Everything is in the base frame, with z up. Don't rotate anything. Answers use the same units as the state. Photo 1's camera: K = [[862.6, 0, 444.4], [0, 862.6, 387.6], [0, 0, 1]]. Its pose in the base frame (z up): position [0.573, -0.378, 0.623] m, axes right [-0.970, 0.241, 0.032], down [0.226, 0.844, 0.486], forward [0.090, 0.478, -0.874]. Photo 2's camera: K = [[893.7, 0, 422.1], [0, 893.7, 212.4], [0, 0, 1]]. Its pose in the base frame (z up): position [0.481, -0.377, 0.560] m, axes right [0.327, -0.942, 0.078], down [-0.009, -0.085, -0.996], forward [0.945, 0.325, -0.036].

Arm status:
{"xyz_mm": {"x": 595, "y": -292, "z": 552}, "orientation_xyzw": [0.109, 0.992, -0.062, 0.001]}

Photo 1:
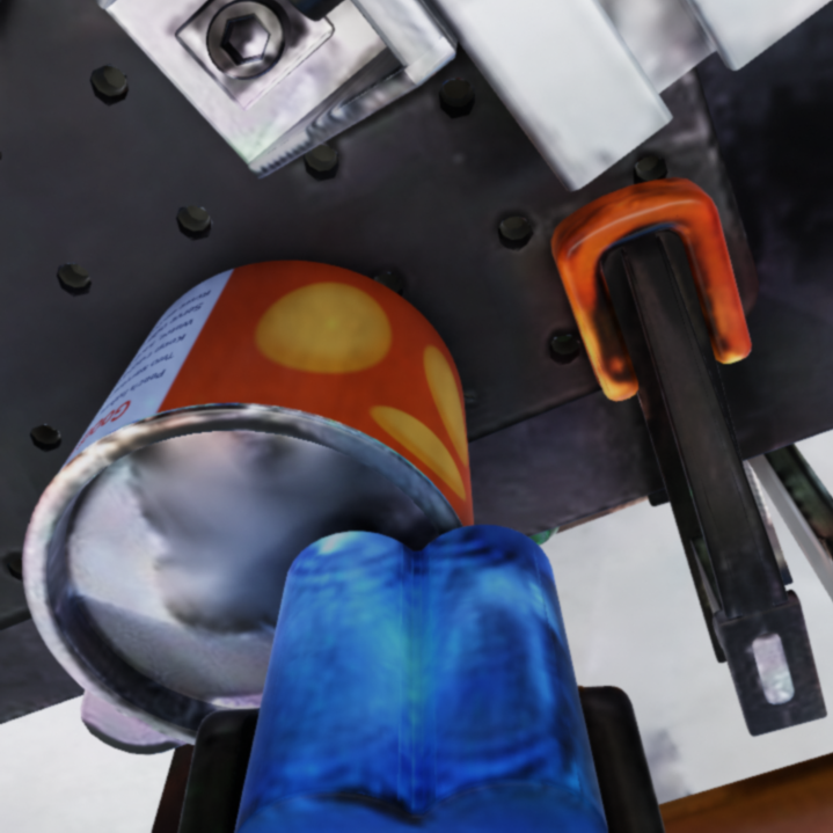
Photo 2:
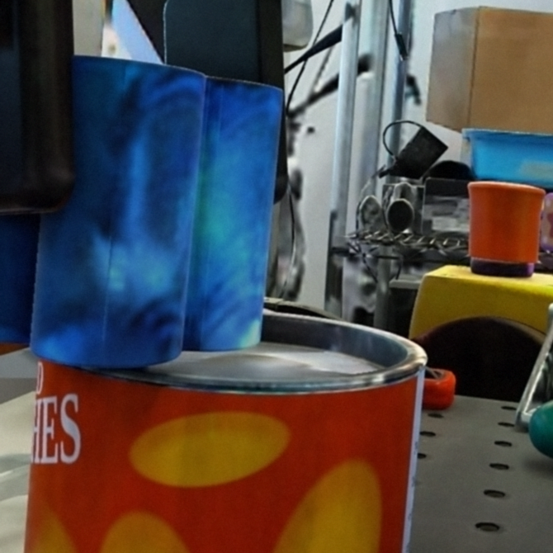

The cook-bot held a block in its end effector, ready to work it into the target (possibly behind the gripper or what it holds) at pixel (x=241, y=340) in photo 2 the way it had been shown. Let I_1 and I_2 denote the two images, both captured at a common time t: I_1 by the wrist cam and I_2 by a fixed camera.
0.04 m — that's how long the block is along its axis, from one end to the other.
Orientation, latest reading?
[0.109, 0.992, -0.062, 0.001]

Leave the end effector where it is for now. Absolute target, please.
{"x": 595, "y": -292, "z": 552}

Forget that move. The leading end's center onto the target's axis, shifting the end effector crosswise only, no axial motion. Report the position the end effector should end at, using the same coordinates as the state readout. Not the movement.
{"x": 618, "y": -301, "z": 552}
